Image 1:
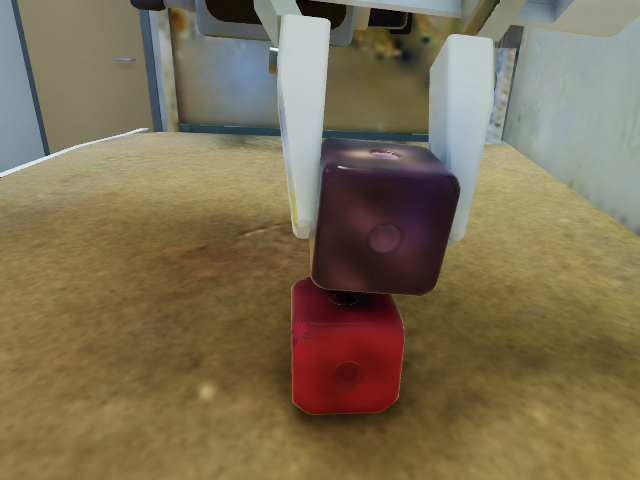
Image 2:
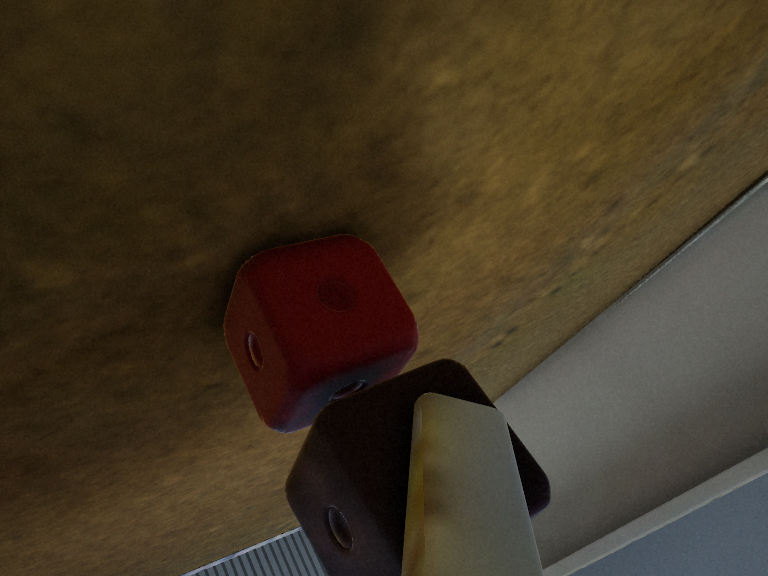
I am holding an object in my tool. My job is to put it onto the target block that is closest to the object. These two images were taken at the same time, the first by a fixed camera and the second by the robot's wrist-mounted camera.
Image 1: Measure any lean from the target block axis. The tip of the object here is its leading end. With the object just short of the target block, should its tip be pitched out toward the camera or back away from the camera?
Out toward the camera
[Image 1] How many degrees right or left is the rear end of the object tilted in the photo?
5° right.
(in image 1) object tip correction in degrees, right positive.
5
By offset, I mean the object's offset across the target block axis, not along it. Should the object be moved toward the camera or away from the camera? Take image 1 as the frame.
toward the camera
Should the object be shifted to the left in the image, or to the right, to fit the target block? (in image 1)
It should be shifted to the left.
